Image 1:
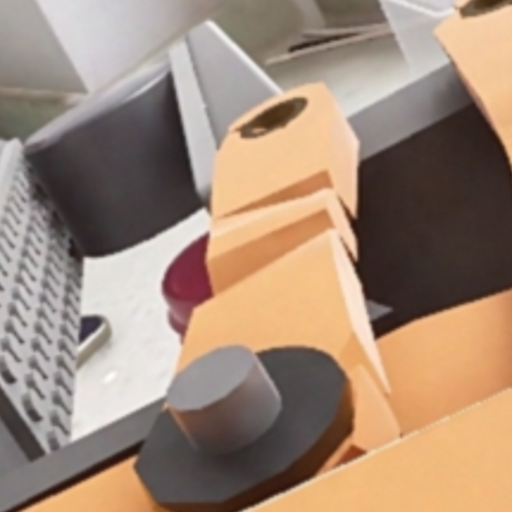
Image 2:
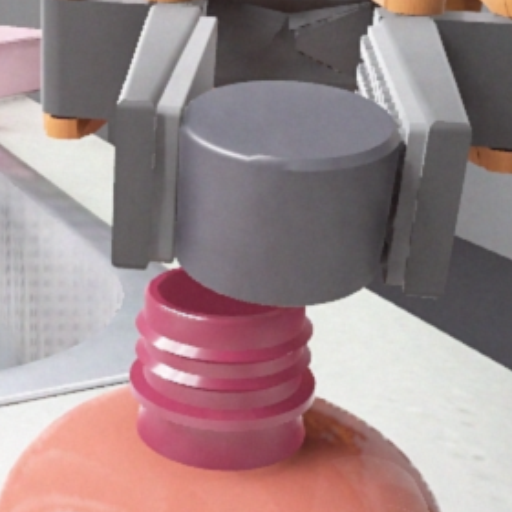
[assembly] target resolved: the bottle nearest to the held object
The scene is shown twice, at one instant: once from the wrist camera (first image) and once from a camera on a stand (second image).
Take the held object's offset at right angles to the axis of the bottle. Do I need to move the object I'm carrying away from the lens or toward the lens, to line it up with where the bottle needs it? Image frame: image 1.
I need to move it toward the lens.
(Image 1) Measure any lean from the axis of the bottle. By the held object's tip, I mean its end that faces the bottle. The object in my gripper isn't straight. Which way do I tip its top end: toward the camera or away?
Toward the camera.
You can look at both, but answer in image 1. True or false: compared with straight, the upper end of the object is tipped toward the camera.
False
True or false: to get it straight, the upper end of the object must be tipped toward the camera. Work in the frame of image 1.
True
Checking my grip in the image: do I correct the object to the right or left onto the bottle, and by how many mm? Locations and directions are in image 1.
Right, 5.6 mm
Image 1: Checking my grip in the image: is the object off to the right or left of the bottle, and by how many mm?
Left, 5.6 mm
